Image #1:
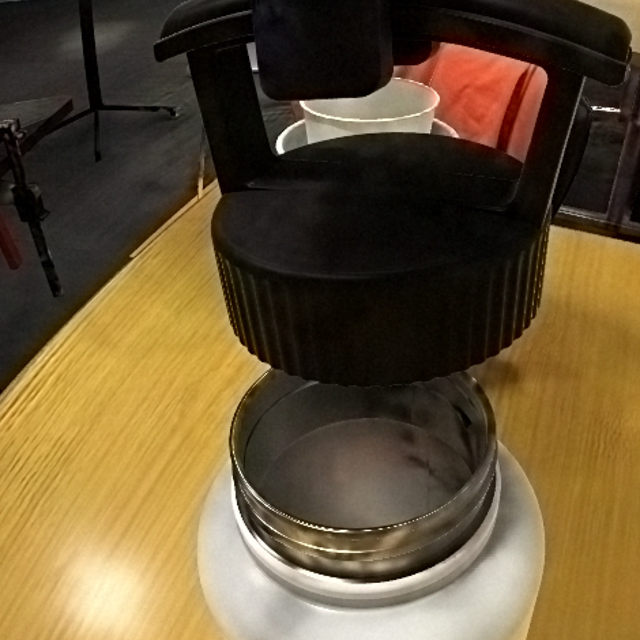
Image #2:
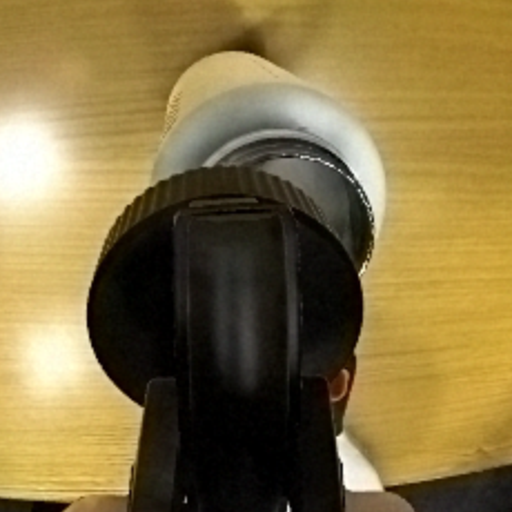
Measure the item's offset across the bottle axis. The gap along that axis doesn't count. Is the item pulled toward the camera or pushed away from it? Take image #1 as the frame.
pushed

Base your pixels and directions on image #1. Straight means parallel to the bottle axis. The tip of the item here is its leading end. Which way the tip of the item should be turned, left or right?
It should be turned to the left.

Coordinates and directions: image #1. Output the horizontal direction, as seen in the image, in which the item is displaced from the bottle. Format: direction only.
right
